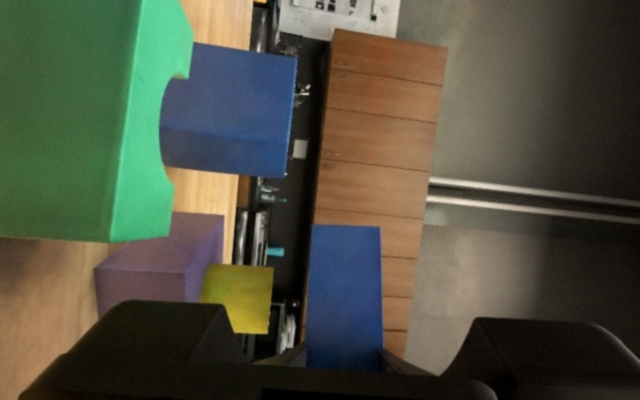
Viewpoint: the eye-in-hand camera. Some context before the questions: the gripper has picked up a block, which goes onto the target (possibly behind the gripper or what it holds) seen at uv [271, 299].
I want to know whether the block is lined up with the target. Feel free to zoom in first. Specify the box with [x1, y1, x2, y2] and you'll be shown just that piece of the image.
[190, 150, 430, 390]
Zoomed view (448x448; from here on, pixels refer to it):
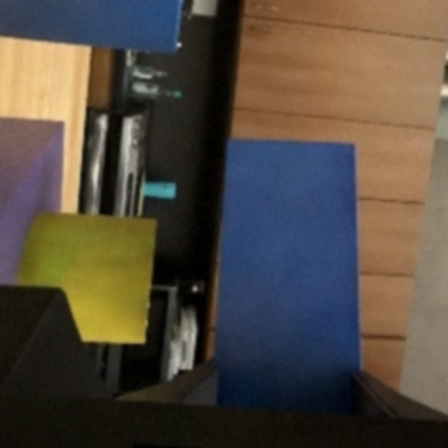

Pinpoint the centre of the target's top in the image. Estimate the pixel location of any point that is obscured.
(151, 279)

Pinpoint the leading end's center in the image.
(230, 282)

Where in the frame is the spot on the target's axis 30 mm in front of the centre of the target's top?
(242, 284)

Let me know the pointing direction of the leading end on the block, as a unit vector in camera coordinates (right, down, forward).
[-1.00, -0.02, 0.08]

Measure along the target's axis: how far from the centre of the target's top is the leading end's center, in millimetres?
25.3 mm

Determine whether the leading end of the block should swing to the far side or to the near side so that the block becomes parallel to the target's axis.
Near side

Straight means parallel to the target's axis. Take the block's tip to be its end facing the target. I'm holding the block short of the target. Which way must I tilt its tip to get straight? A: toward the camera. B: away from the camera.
A

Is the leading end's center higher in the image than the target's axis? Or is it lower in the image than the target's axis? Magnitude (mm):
Higher, 0.3 mm

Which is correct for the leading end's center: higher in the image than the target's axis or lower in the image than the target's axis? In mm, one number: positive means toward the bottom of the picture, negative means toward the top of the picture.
-0.3
